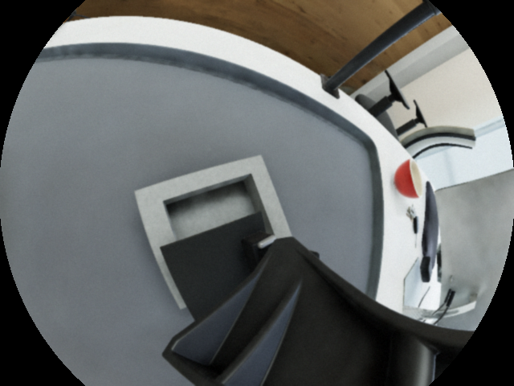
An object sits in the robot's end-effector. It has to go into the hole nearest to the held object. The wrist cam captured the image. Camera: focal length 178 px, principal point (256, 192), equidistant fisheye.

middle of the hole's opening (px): (223, 225)
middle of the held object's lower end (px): (226, 268)
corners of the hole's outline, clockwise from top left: (162, 201), (251, 173), (278, 243), (193, 282)
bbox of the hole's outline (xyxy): [162, 173, 278, 282]
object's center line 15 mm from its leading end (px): (237, 277)
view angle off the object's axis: 33 degrees
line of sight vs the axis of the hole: 12 degrees
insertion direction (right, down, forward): [-0.39, 0.20, 0.90]
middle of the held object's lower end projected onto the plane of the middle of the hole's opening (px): (223, 265)
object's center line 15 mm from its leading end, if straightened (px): (232, 273)
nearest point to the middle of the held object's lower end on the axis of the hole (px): (226, 224)
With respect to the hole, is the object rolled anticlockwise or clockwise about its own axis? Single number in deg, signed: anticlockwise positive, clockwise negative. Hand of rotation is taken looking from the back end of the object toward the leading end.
-2
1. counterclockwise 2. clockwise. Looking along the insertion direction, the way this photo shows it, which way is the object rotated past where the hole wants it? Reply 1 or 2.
2
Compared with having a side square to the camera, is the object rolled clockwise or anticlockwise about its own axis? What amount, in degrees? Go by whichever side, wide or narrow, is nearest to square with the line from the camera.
clockwise, 27 degrees
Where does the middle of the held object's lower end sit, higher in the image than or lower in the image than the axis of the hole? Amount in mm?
lower, 30 mm
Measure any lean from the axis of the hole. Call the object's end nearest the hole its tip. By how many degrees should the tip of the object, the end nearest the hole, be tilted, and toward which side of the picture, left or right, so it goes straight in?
11° to the right
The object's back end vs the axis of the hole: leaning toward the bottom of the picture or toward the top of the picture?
down
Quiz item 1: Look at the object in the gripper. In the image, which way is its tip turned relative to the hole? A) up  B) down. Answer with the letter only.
A
